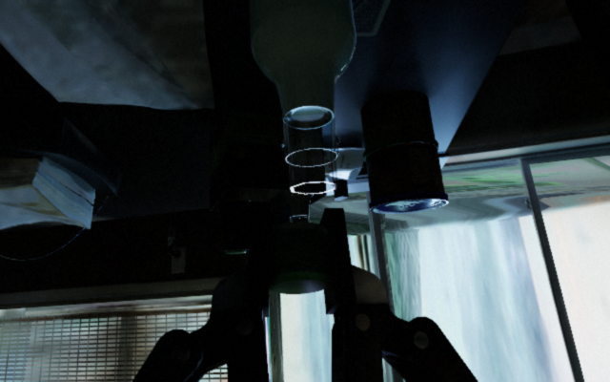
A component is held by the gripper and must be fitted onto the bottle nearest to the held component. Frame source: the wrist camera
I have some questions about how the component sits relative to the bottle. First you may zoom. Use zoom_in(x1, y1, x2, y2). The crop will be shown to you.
zoom_in(170, 160, 330, 320)
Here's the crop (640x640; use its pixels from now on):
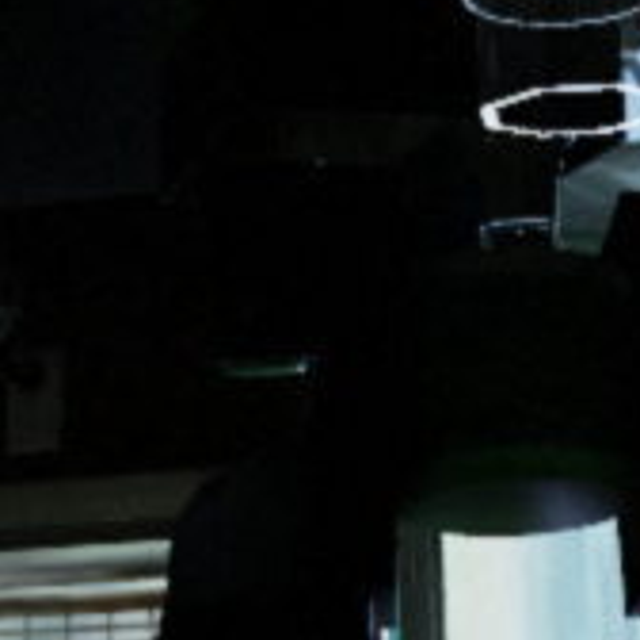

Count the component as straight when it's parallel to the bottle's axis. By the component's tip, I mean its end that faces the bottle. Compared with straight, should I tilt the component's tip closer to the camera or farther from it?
Closer to the camera.

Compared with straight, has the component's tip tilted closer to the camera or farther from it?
Farther from the camera.
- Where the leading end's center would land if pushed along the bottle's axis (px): (498, 116)
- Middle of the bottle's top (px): (576, 111)
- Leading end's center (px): (509, 298)
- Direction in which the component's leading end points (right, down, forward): [-0.06, -0.86, 0.50]

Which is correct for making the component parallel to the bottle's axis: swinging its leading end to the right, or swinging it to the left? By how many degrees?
0°

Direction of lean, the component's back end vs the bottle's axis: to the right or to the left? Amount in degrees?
0°
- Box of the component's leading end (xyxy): [379, 243, 636, 345]
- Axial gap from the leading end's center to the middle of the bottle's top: 18.6 mm
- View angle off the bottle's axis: 75°
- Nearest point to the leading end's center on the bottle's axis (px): (590, 293)
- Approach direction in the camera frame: [-0.06, -0.97, 0.25]
